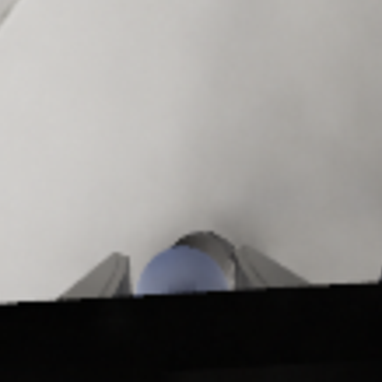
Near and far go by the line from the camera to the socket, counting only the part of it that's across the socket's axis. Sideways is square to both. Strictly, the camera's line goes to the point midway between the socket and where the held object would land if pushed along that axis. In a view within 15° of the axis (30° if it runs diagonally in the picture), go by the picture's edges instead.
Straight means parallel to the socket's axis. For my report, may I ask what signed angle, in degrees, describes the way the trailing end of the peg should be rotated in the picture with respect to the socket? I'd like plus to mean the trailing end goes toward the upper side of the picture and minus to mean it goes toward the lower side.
+10°
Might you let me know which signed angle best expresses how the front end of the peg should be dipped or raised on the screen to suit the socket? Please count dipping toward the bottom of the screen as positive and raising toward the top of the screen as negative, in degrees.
+10°
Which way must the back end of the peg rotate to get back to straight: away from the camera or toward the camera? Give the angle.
Away from the camera, 15°
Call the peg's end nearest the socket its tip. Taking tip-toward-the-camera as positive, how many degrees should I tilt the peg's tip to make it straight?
15 degrees
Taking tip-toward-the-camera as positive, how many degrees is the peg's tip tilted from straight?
-15 degrees
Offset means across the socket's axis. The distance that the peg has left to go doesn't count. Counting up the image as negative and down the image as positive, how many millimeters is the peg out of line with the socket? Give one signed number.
+2.8 mm
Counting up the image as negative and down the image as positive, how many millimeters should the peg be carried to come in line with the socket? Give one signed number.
-2.8 mm
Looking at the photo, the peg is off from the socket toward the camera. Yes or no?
Yes
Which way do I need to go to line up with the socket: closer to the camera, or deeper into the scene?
Deeper into the scene.
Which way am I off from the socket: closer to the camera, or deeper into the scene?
Closer to the camera.
